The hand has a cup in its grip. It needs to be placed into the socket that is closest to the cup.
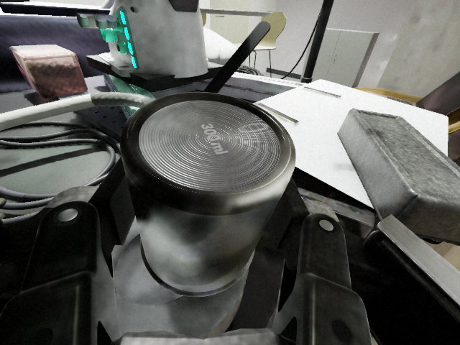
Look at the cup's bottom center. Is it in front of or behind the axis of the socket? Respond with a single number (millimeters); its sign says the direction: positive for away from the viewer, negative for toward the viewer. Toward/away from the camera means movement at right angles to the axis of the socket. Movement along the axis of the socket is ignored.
-9.9
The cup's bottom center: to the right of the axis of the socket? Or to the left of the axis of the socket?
right
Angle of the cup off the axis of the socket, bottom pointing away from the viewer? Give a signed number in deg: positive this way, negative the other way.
9.3
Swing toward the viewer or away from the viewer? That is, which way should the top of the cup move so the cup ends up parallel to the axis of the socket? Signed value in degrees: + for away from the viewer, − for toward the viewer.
9.3
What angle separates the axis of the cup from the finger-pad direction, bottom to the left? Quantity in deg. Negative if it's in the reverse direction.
0.6
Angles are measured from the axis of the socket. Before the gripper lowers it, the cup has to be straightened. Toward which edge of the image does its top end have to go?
Left
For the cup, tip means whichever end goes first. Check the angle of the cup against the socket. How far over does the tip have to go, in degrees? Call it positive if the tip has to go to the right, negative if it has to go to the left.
+3.0°
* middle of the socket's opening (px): (164, 245)
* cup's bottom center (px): (200, 233)
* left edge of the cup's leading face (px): (140, 245)
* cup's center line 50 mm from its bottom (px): (208, 174)
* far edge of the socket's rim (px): (162, 206)
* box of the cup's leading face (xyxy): [141, 189, 255, 297]
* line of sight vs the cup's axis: 26.7°
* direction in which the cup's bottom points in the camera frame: [-0.16, 0.68, 0.72]
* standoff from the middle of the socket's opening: 18.6 mm
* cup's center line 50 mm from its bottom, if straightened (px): (197, 161)
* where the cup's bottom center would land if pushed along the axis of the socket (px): (201, 251)
